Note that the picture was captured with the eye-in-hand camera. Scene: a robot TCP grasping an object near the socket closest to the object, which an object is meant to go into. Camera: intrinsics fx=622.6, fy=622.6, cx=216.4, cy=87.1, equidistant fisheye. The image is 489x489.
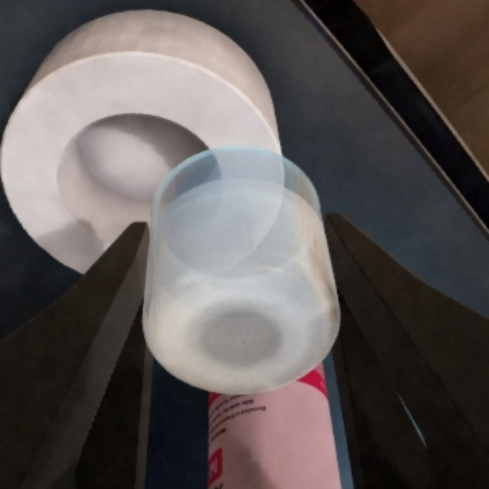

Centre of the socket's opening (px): [139, 186]
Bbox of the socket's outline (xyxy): [56, 113, 222, 250]
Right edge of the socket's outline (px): [222, 193]
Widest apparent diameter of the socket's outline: 167 px
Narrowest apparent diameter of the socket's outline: 135 px
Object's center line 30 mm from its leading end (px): [241, 317]
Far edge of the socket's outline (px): [138, 249]
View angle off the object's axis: 34 degrees
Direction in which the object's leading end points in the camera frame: [-0.01, -0.38, 0.93]
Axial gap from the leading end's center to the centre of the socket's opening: 14.0 mm
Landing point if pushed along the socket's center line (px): [234, 181]
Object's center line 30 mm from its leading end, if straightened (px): [240, 326]
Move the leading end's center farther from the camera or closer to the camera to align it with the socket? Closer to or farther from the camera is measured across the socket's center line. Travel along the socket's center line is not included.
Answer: Farther
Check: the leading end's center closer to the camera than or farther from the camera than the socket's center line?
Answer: Closer
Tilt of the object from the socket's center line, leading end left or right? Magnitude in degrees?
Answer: 0 degrees
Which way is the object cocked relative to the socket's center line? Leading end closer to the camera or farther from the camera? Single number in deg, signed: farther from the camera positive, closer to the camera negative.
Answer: 4
